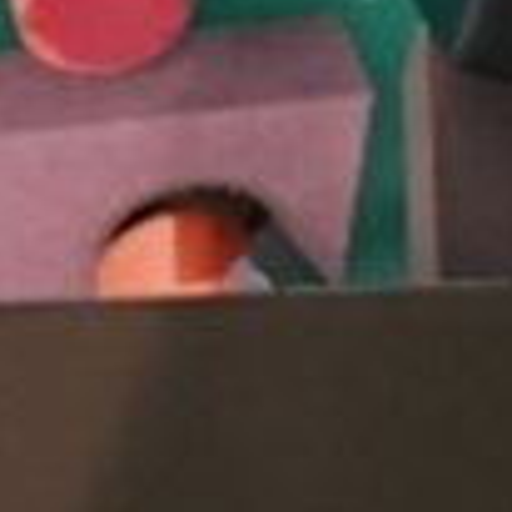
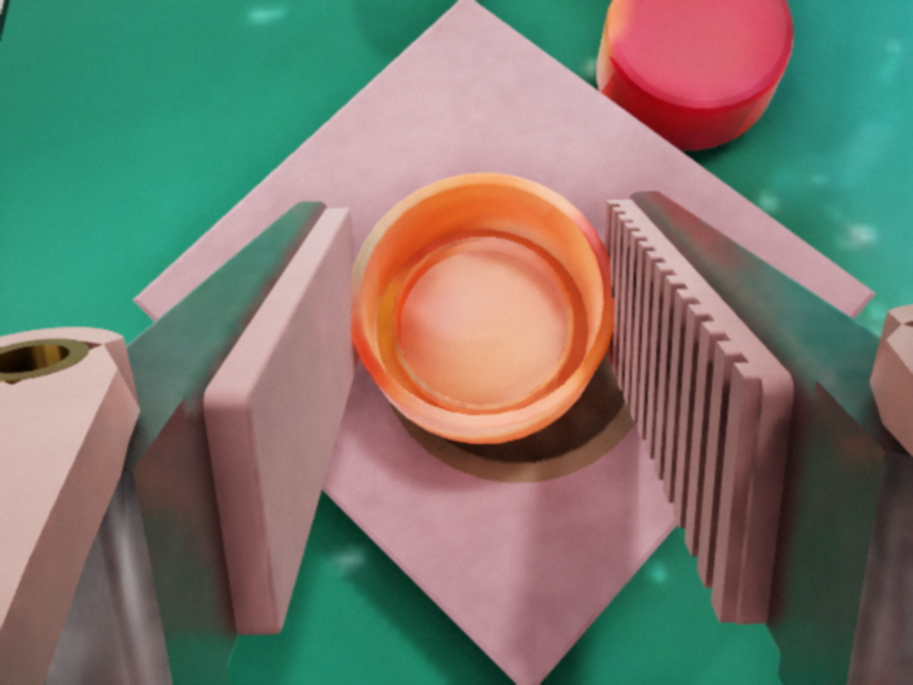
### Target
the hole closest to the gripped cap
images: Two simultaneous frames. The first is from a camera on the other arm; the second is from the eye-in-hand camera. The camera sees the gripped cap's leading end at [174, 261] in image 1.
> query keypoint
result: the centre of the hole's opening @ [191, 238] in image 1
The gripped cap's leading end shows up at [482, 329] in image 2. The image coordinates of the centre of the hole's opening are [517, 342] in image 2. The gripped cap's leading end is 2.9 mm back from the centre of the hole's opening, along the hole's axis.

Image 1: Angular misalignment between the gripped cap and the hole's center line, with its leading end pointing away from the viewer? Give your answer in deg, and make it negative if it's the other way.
1
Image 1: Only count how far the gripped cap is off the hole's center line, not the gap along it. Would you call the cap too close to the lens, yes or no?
No
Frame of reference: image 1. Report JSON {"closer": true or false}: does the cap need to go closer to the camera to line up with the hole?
{"closer": true}
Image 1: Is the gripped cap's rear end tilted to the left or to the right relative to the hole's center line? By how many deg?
4 degrees right
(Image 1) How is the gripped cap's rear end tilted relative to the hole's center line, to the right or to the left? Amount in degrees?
4 degrees right
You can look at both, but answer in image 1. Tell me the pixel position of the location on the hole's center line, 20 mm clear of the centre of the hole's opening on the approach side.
[220, 334]
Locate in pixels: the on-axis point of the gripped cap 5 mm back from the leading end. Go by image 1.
[182, 284]
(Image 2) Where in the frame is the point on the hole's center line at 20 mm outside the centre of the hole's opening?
[516, 288]
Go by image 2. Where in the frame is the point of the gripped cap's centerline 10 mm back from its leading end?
[484, 304]
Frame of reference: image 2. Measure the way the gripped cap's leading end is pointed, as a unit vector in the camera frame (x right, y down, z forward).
[0.00, 0.30, 0.95]
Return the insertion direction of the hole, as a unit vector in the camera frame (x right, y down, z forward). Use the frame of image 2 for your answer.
[0.07, 0.32, 0.95]
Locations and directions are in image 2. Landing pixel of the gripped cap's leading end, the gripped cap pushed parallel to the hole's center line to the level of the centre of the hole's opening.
[483, 336]
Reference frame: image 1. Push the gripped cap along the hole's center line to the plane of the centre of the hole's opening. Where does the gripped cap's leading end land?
[170, 248]
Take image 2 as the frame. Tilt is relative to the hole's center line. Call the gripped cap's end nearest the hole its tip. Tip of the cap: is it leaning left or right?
Left.
